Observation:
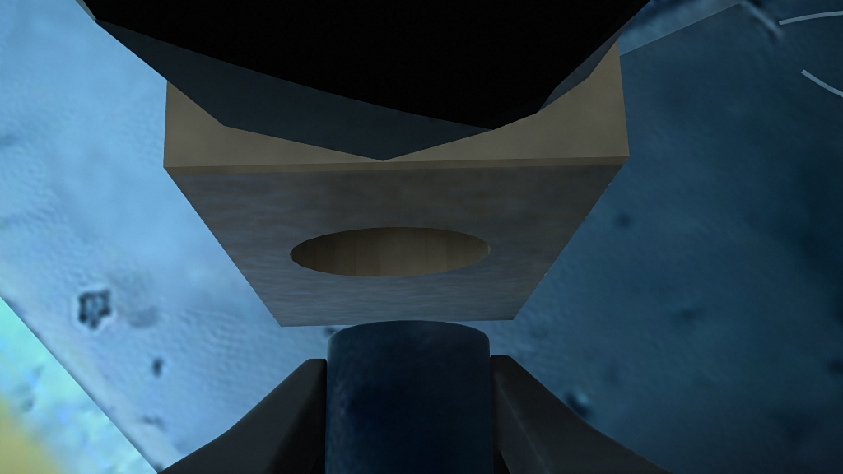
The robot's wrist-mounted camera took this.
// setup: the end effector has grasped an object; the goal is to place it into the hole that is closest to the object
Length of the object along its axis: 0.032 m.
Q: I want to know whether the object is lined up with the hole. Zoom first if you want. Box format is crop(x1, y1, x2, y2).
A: crop(190, 44, 620, 474)
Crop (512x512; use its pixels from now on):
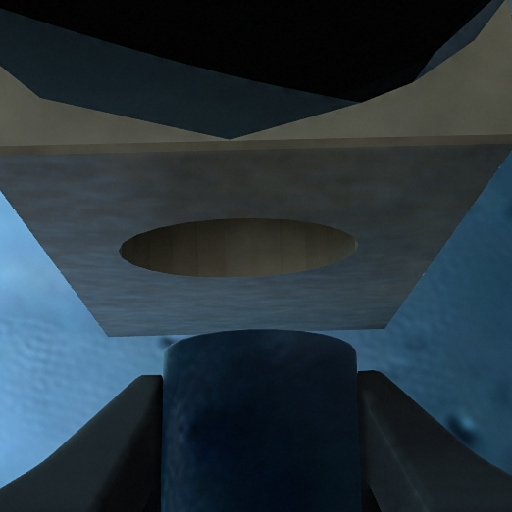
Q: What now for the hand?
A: Tilt the object's tail end 4° away from the camera, pivoting on its leading end. Move the object 2.2 mm left and 7.7 mm towards the camera. Then push it straight in.
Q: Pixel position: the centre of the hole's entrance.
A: [239, 251]
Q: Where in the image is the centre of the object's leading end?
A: [260, 350]
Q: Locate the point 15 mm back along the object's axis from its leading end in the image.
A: [260, 473]
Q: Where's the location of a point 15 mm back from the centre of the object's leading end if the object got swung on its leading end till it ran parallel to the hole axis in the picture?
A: [263, 473]
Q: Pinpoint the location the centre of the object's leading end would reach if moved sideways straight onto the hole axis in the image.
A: [241, 341]
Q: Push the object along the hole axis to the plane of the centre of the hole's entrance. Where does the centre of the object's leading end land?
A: [257, 265]
